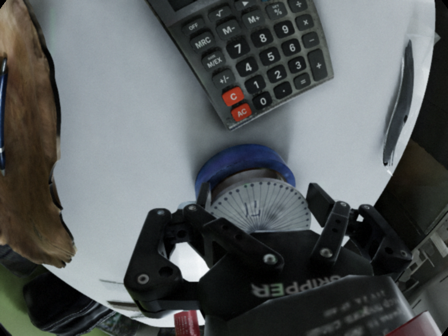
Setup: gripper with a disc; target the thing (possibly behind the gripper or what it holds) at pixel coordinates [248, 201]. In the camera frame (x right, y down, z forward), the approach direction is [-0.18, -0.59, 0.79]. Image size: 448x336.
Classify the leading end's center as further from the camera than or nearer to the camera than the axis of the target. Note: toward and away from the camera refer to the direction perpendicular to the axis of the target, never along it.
further

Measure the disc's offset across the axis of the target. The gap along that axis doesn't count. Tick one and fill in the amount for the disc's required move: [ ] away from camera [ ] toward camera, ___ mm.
Toward camera, 16 mm
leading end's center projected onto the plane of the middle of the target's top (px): (251,211)
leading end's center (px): (257,227)
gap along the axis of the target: 21 mm
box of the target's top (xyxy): [196, 158, 295, 231]
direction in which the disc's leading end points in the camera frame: [0.00, -0.33, 0.94]

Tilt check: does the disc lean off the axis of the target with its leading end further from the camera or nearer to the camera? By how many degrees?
further, 20.0°

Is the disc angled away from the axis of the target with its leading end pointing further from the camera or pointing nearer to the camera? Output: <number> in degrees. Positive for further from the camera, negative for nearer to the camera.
20.0
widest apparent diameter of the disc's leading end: 108 px
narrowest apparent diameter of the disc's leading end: 85 px
